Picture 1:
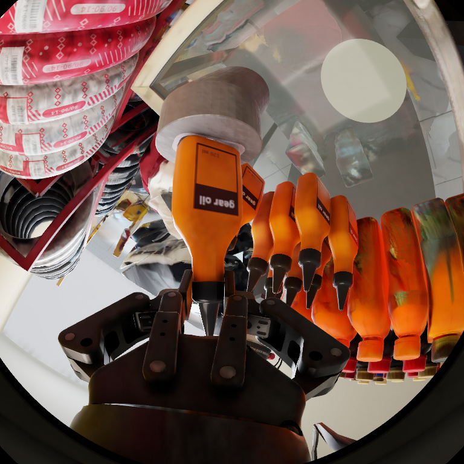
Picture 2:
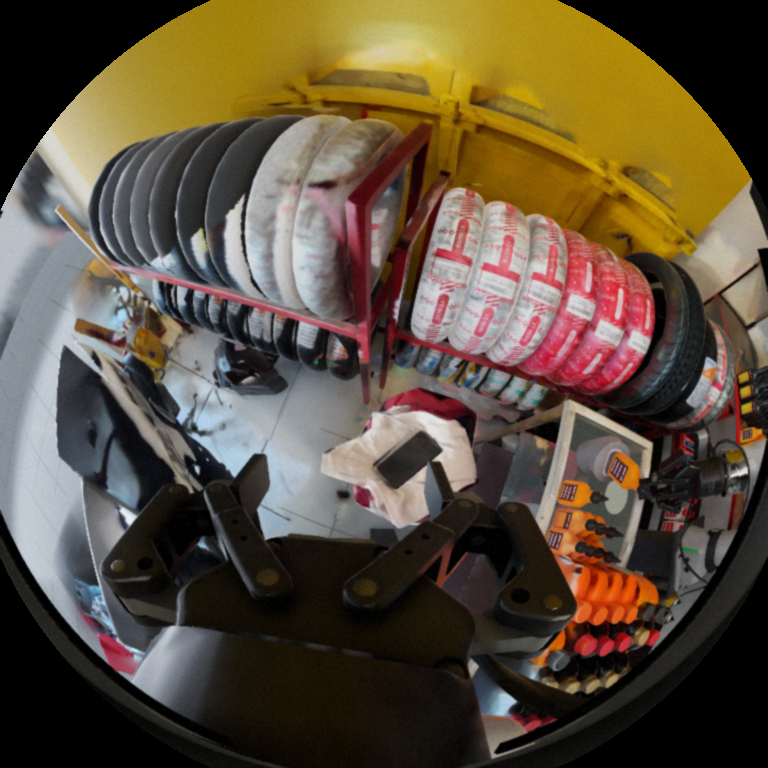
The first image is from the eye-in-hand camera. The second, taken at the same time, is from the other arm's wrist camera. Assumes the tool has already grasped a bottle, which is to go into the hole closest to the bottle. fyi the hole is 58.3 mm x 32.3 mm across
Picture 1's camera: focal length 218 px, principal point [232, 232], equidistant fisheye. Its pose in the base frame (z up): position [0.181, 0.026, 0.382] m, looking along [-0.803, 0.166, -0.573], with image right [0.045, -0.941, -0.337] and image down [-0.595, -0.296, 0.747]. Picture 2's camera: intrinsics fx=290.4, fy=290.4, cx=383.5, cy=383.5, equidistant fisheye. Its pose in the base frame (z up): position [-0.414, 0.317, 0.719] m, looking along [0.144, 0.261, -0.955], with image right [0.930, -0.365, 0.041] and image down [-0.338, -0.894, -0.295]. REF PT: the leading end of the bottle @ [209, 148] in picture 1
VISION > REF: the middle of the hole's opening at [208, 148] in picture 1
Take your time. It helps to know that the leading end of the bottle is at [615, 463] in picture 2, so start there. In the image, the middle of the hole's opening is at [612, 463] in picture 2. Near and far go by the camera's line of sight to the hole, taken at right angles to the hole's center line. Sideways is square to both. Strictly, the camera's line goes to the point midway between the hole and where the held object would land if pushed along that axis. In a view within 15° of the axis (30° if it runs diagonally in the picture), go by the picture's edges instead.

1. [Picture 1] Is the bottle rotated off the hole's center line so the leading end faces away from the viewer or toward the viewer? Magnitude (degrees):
away, 5 deg

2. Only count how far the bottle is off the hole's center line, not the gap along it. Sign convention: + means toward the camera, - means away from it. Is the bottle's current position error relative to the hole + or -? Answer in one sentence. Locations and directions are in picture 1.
The error is +.

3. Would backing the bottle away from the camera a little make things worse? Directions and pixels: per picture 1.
No
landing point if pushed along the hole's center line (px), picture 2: [614, 462]

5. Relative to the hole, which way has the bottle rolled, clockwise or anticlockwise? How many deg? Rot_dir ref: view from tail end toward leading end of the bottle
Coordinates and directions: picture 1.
clockwise, 7 deg

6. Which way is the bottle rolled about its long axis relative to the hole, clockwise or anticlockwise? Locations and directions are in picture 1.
clockwise

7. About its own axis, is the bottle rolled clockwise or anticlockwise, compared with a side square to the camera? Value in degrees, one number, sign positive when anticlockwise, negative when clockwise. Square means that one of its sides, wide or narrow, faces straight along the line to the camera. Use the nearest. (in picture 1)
-27
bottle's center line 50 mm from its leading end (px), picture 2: [626, 473]
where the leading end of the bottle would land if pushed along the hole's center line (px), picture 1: [209, 144]
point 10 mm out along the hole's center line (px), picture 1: [208, 157]
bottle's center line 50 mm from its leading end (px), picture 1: [208, 199]

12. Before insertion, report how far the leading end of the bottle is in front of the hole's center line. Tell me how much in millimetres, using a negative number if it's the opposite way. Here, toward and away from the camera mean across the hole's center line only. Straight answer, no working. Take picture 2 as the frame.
-4
